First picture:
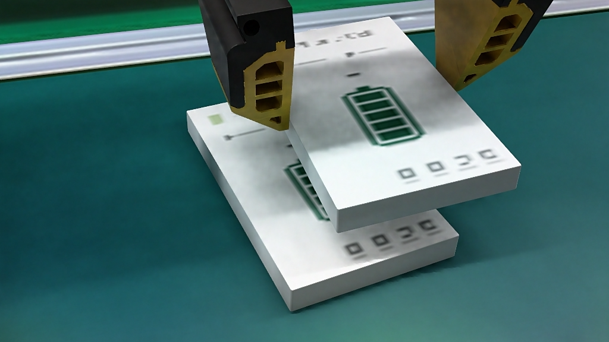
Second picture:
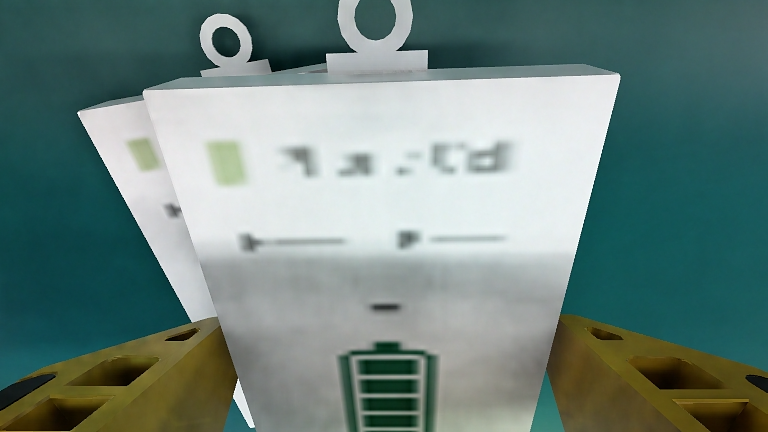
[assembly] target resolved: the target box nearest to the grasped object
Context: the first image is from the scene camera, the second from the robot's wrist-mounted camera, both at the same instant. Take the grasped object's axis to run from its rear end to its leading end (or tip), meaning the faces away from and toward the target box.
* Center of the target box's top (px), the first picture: (309, 166)
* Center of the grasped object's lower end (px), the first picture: (366, 118)
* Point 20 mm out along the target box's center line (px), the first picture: (311, 131)
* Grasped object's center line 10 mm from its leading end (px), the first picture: (367, 100)
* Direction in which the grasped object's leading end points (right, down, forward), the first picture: [0.02, 0.76, 0.65]
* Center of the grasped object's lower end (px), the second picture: (388, 324)
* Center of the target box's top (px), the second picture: (299, 293)
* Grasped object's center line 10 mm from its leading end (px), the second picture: (388, 353)
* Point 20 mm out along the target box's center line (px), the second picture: (287, 340)
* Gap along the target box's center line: 0.0196 m
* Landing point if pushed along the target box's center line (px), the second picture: (385, 279)
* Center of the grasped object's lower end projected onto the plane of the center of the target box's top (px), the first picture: (363, 152)

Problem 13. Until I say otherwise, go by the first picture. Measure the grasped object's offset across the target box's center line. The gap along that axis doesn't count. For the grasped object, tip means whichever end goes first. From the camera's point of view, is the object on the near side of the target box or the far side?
The far side.

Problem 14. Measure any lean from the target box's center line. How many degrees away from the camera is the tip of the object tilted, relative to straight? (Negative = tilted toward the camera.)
2°

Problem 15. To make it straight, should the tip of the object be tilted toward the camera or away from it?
The tip should be tilted 2° toward the camera.

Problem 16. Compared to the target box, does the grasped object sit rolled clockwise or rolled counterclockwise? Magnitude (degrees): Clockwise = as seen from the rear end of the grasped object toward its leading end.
7° clockwise

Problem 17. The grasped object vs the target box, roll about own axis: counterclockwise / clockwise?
Clockwise

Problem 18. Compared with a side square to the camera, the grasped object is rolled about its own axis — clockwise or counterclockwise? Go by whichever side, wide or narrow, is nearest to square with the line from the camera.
Counterclockwise

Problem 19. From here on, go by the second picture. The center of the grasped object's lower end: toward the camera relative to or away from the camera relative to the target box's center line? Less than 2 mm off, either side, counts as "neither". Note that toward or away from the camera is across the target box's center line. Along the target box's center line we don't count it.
Toward

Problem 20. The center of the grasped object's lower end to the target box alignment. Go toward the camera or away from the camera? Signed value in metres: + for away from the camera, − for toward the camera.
+0.0085
